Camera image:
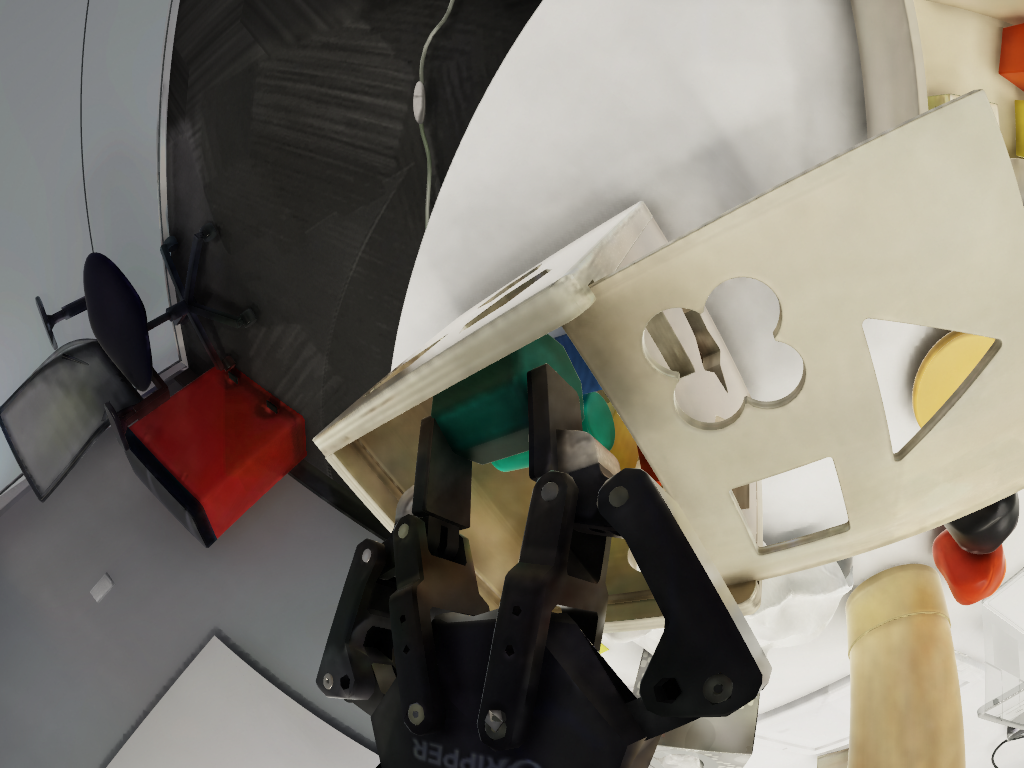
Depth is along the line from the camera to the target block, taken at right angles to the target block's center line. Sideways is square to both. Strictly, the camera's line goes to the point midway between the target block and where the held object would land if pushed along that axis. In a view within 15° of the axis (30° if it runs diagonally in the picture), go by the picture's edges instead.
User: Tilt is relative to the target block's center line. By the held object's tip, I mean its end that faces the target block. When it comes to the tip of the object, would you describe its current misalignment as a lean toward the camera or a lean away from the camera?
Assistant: Away
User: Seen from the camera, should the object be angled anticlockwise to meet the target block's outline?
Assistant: No
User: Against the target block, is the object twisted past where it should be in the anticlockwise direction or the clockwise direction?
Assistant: anticlockwise
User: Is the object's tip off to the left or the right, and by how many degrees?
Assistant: The right, 10°
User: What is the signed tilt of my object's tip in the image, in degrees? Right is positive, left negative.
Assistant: 10°
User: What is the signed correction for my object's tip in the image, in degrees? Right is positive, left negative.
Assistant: -10°
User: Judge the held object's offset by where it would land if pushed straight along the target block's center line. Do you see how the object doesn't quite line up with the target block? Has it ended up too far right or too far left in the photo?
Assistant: It's ended up too far left.
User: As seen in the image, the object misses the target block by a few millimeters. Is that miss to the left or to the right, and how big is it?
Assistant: To the left, 7.4 mm
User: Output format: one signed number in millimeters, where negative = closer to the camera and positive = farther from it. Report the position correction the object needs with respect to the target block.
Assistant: 2.5
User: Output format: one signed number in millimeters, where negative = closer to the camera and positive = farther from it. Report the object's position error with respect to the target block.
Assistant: -2.5
